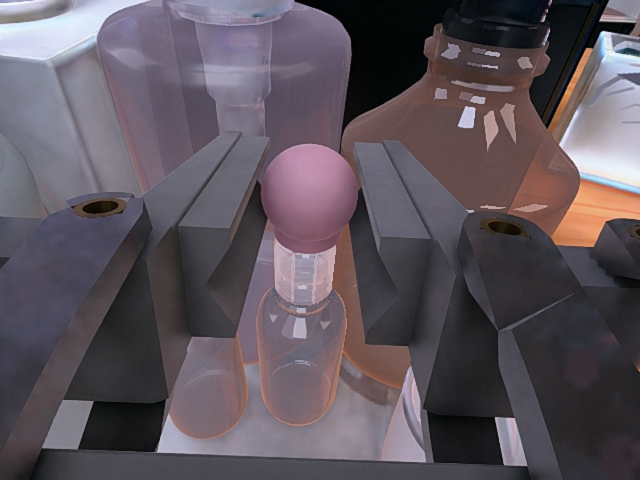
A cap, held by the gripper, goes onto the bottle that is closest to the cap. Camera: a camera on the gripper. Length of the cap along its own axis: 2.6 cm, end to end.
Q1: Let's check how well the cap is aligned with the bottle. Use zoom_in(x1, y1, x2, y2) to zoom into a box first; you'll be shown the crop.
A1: zoom_in(230, 120, 410, 300)
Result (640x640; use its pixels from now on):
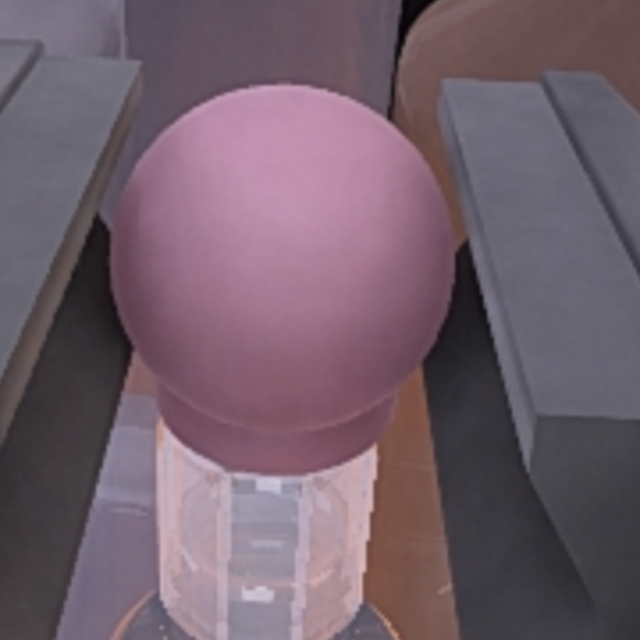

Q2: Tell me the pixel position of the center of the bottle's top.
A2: (270, 410)

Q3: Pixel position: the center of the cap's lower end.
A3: (276, 393)

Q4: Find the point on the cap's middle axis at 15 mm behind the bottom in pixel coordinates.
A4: (284, 238)

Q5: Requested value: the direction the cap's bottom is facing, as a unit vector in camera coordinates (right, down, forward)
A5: [-0.06, 0.74, 0.67]

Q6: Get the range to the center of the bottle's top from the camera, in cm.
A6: 11.7 cm

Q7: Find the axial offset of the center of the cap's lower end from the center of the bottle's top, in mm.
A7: 1.7

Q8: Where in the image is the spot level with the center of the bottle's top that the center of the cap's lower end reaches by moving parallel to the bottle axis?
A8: (275, 409)

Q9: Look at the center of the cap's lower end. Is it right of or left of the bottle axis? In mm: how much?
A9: 0.4 mm right

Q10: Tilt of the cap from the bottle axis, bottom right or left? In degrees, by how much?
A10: 0°
